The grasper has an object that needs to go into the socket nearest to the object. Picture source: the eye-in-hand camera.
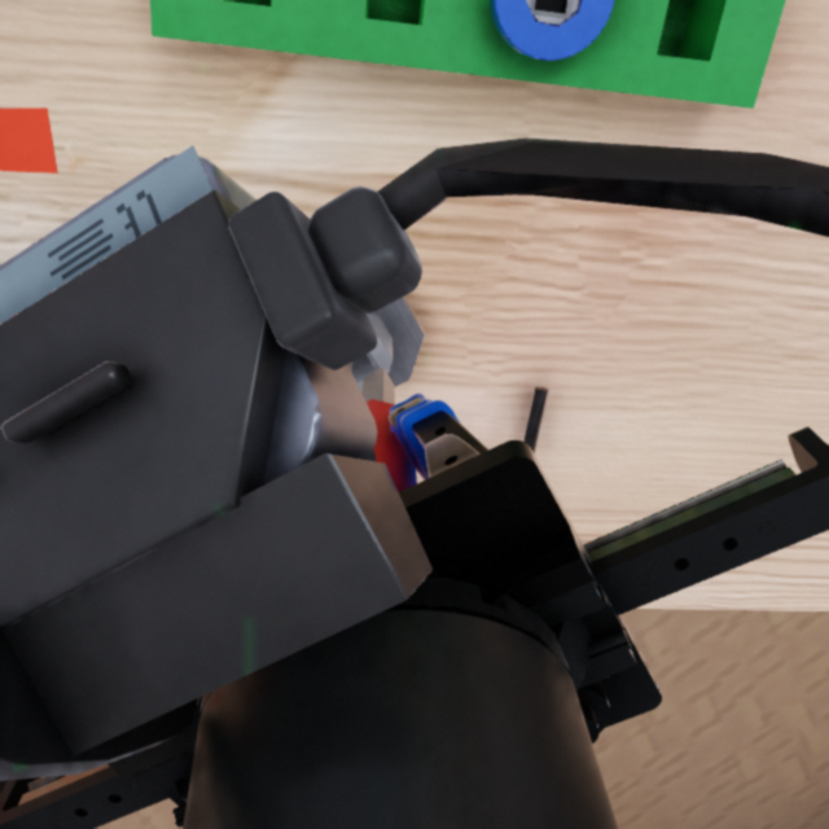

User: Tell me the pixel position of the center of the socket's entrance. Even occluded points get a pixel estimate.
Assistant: (355, 363)
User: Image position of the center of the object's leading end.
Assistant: (378, 379)
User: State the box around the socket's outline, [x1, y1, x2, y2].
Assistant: [331, 342, 379, 385]
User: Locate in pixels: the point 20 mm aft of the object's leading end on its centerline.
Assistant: (378, 407)
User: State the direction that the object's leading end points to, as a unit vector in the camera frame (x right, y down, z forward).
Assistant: [-0.03, -0.46, 0.89]
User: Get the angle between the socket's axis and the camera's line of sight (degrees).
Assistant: 24 deg
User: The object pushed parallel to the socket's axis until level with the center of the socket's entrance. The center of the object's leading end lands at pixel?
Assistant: (379, 356)
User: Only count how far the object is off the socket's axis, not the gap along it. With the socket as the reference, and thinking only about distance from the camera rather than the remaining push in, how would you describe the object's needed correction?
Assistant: Further from the camera
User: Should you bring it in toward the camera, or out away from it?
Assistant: Out away from it
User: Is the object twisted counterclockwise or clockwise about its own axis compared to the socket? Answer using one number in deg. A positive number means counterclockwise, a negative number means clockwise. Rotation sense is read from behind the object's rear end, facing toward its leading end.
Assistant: 1
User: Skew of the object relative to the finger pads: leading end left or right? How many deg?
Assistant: 0 deg
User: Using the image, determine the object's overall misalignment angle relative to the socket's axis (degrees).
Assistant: 0 deg
